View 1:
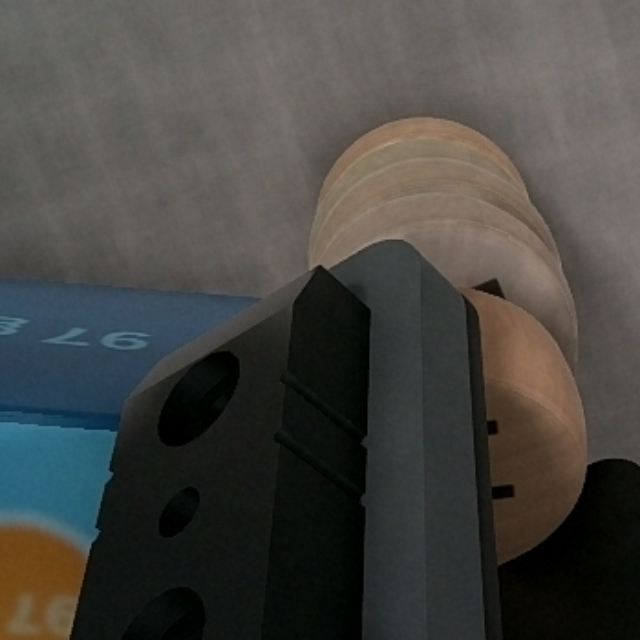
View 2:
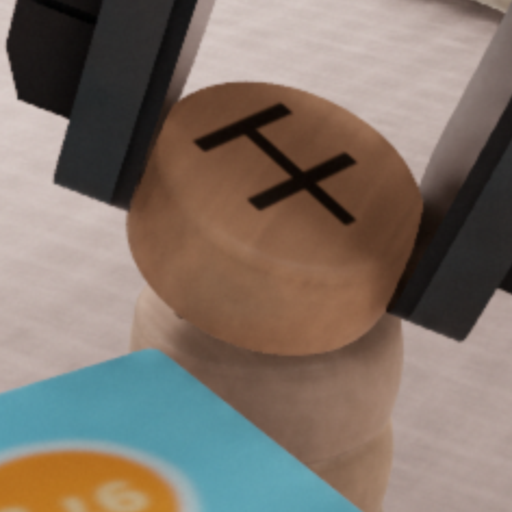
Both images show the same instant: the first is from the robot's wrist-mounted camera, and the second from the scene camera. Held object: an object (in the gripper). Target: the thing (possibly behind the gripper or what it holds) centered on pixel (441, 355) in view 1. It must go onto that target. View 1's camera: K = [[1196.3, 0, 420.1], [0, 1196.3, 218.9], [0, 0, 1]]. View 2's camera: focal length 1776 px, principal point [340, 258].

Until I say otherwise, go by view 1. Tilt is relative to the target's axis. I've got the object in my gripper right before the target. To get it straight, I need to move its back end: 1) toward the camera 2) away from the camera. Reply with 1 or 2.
1
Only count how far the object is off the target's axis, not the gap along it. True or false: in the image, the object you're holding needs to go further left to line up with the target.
False
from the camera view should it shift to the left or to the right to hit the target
to the right
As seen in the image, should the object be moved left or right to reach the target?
Right
